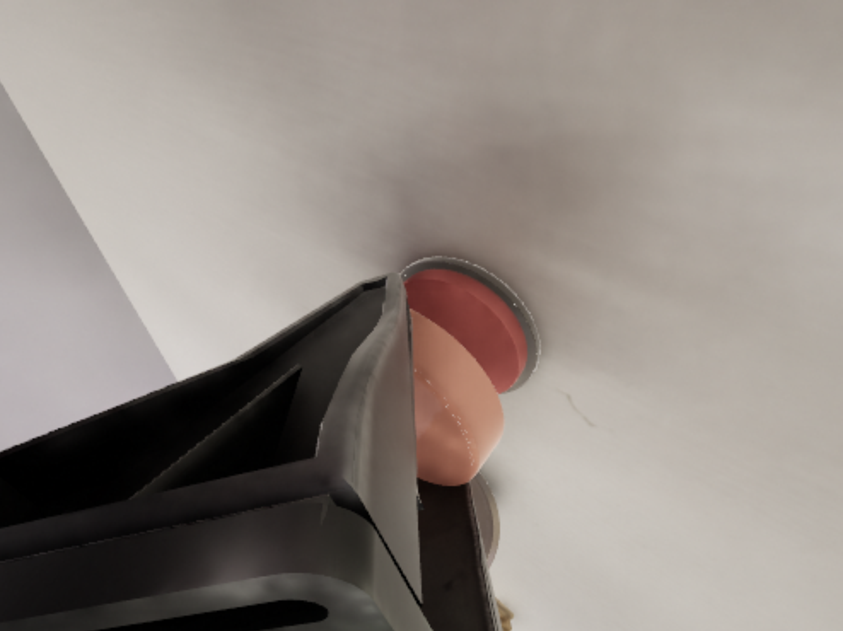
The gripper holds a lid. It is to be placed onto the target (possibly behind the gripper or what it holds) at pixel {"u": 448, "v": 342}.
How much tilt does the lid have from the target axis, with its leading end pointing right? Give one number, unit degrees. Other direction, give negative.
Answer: 1

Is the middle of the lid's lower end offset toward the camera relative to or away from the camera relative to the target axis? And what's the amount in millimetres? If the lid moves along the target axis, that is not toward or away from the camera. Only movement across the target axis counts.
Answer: 7 mm toward

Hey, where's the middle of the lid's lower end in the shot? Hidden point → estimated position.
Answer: (413, 381)

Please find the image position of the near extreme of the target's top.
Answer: (483, 302)

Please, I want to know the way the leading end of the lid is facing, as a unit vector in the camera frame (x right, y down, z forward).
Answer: [0.62, -0.60, 0.51]

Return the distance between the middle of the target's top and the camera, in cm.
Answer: 14.5 cm

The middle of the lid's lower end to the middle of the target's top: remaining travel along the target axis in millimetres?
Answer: 24 mm

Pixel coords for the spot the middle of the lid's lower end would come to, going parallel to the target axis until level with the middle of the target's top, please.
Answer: (457, 331)

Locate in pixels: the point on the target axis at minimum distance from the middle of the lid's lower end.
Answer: (406, 390)
